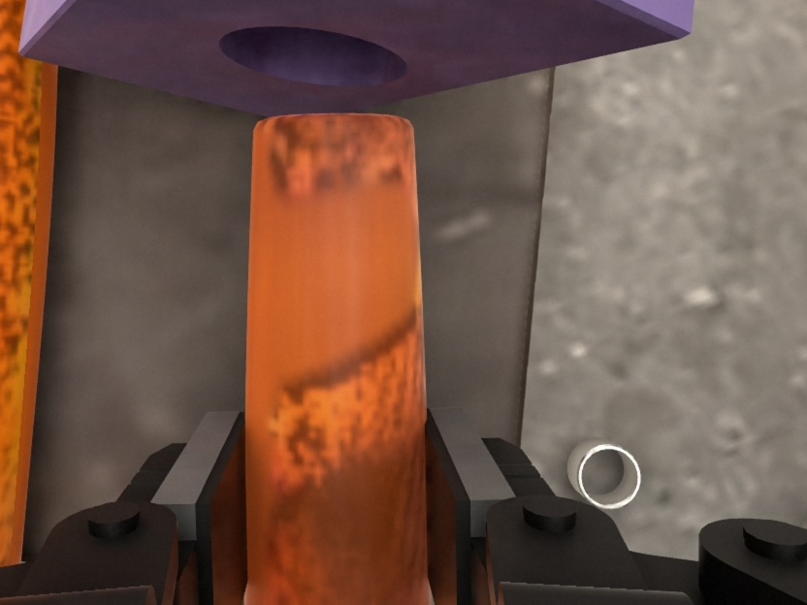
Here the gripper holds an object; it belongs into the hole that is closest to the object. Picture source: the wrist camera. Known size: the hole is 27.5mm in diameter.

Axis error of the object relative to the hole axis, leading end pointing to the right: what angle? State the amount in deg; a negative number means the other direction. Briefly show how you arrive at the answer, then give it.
Leading end at x=333, y=118
50 mm back along its center line: x=336, y=461
If it were straight, that would be at x=288, y=473
The difference has a component of 48.4 px to the right
At about 7.0 px/mm, that's 48.4 / 7.0 = 6.9 mm
Its rear end leans asin(6.9 / 50) = 8° that way, so its leading end points to the left
So: -8

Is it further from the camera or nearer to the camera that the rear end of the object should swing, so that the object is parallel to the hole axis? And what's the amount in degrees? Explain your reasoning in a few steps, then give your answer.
If it were straight, the object would be seen about 78° from end-on
It's seen about 86° from end-on
Its rear end leans 86 - 78 = 8° further from the camera, so its leading end points nearer to the camera
So: Nearer, 8 degrees

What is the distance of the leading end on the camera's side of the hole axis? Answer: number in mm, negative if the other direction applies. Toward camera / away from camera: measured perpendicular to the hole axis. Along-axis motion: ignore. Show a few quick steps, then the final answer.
Leading end at x=333, y=118, hole at x=313, y=59
Gap along the axis ≈ 8.8 mm
Pushed straight in, it lands at x=340, y=58
Its miss has a component of 5.4 px nearer to the camera
Scale that way ≈ 1.99 px/mm
Offset = 5.4 / 1.99 = 2.7 mm
So: +2.7

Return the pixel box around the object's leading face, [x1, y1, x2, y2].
[253, 111, 413, 123]

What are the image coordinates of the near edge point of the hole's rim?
x=315, y=29

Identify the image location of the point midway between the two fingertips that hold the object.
x=335, y=489

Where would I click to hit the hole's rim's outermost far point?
x=311, y=83

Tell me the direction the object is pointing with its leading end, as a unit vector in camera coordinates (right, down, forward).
[-0.01, -1.00, -0.08]

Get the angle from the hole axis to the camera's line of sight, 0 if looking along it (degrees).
74 degrees

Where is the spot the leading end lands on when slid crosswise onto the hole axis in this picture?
x=305, y=118
